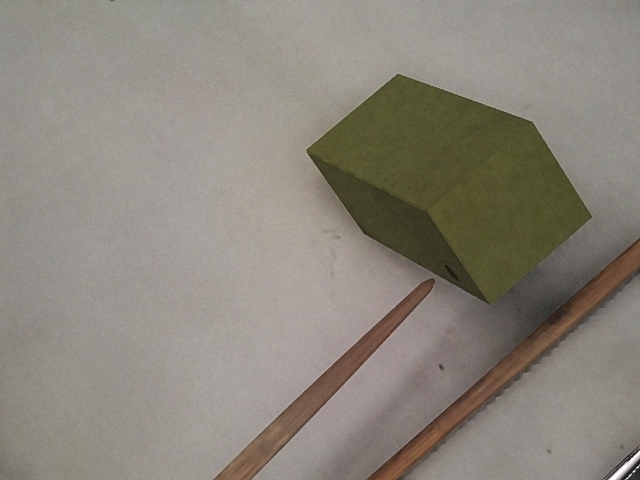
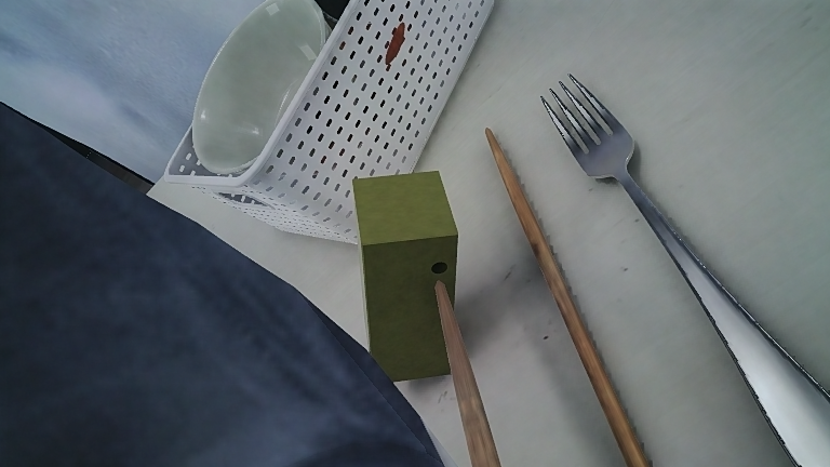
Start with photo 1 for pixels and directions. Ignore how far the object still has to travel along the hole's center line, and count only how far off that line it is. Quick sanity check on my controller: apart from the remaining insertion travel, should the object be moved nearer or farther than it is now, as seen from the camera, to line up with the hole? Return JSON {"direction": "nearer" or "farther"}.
{"direction": "nearer"}
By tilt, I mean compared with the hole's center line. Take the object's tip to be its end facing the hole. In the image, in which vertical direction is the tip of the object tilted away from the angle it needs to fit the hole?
Up
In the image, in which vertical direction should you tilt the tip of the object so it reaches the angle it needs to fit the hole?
Down
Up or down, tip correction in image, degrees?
Down 4°
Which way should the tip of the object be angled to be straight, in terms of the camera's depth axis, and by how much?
Toward the camera, 12°
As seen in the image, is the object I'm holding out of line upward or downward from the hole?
upward
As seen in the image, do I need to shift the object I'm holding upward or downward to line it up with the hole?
downward
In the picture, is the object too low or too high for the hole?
It's too high in the picture.
